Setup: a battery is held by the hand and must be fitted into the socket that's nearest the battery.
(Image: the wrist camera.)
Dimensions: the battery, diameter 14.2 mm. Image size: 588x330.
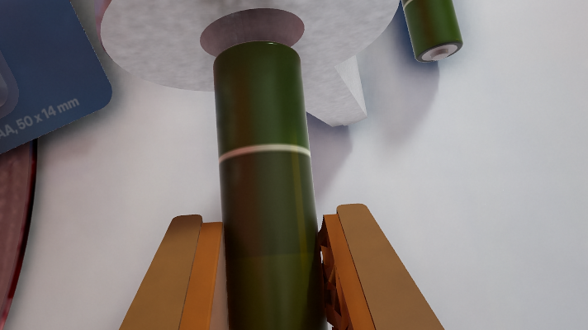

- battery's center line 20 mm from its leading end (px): (265, 172)
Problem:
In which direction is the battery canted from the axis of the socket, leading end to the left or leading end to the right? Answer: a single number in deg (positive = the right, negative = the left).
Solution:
4
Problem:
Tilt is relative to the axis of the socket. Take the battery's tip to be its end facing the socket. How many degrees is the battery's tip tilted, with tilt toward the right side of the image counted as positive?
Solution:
4°
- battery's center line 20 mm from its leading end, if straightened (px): (274, 172)
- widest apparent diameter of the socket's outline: 105 px
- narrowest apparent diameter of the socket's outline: 50 px
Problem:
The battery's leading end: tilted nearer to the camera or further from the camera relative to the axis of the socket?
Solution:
further
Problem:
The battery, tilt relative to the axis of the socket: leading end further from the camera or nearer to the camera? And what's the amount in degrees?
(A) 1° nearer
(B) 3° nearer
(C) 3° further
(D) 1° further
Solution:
C
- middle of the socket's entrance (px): (252, 37)
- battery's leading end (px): (256, 53)
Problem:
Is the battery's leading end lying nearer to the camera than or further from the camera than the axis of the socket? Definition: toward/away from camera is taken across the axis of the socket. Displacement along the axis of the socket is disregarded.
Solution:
nearer
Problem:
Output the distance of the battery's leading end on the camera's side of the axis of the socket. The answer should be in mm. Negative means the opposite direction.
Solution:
0.6
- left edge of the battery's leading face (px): (215, 57)
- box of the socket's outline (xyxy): [199, 8, 304, 60]
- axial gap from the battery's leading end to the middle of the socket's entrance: 3.2 mm
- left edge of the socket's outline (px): (200, 45)
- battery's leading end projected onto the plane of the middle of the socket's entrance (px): (253, 35)
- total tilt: 5°
